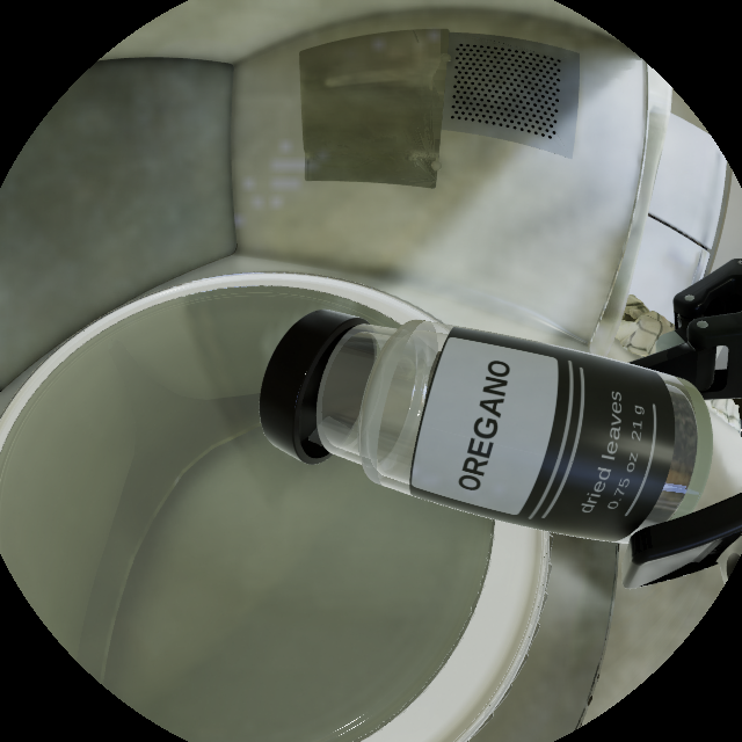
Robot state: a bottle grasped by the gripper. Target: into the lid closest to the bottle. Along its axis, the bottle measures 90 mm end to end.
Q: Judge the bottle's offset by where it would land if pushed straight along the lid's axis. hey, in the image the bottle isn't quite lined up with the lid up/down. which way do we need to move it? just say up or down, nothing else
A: down

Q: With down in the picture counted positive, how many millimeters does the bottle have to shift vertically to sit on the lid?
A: 2.4 mm

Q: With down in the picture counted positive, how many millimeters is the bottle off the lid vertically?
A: -2.4 mm

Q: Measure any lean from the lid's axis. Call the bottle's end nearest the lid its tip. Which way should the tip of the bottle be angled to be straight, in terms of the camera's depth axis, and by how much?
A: Toward the camera, 5°

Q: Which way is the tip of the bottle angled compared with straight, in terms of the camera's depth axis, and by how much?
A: Away from the camera, 5°

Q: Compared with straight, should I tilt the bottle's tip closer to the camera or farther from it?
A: Closer to the camera.

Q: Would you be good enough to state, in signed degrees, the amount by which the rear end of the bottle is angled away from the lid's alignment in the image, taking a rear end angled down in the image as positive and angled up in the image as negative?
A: -5°
